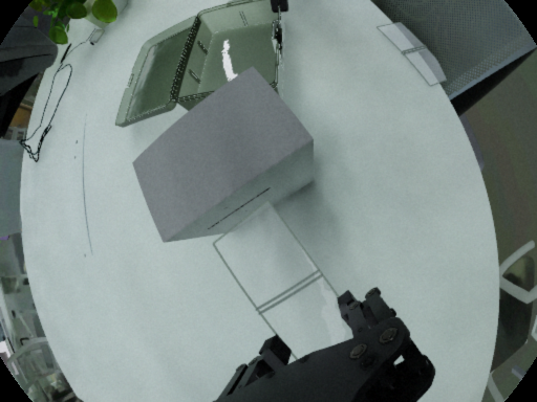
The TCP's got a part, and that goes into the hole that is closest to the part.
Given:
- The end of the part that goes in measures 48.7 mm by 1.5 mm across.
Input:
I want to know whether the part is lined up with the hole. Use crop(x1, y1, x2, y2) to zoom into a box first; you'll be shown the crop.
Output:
crop(110, 110, 380, 380)
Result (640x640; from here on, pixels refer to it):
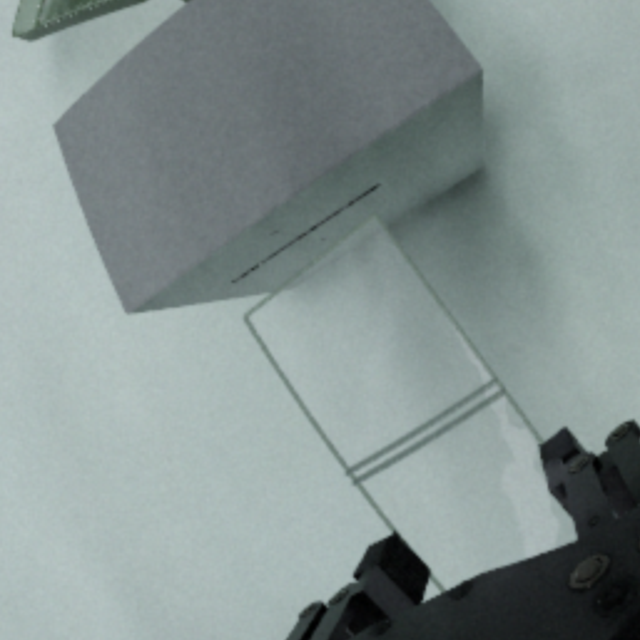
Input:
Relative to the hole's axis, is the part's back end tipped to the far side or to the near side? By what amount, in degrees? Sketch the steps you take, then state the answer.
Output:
If it were straight, the part would be seen about 81° from end-on
It's seen about 76° from end-on
Its back end leans 81 - 76 = 5° to the near side, so its leading end points to the far side
=> Near side, 5°
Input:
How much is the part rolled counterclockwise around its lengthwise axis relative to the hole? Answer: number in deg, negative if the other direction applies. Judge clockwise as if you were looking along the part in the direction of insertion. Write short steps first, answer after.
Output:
Across its leading end, its midline runs from (242, 316) to (375, 211)
Matched to the hole, that would run from (240, 316) to (376, 211)
So it's rolled about 2° counterclockwise
=> 2
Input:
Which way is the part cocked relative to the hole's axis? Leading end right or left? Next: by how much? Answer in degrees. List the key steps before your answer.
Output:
Leading end at (305, 266)
50 mm back along its center line: (413, 421)
If it were straight, that would be at (402, 426)
The difference has a component of 11.7 px right
At about 3.83 px/mm, that's 11.7 / 3.83 = 3.1 mm
Its back end leans asin(3.1 / 50) = 4° that way, so its leading end points left
=> Left, 4°
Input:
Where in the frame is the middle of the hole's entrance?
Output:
(302, 235)
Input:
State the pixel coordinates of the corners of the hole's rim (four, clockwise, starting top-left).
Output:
(230, 282), (378, 183), (381, 185), (235, 282)
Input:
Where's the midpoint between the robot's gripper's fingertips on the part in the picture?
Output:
(482, 510)
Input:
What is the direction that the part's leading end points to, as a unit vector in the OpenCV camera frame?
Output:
[-0.57, -0.78, 0.24]
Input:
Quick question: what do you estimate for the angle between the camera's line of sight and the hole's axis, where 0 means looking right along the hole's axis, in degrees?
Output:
77°
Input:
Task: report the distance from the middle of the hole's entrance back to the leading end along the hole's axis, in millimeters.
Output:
7.7 mm
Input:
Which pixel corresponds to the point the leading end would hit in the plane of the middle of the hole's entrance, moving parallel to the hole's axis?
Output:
(291, 242)
